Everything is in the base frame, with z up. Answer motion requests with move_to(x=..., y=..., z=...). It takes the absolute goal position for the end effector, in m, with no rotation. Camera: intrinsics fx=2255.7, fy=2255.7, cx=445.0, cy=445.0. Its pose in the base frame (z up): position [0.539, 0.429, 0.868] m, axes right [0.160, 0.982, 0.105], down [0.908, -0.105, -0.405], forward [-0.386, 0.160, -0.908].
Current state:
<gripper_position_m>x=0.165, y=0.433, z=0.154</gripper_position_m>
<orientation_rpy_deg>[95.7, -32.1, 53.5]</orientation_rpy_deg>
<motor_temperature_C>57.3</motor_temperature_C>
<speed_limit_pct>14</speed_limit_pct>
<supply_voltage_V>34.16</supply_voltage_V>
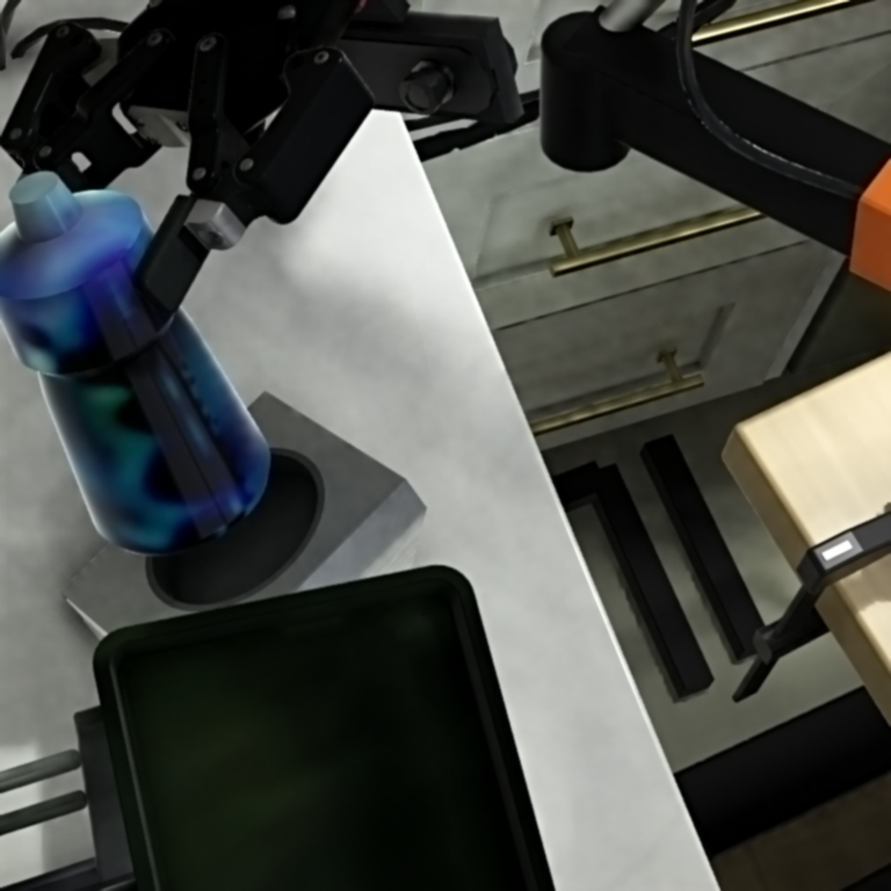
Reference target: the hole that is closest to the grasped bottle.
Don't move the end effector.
move_to(x=0.165, y=0.433, z=0.154)
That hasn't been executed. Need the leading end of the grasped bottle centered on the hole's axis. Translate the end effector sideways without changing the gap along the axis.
move_to(x=0.168, y=0.440, z=0.160)
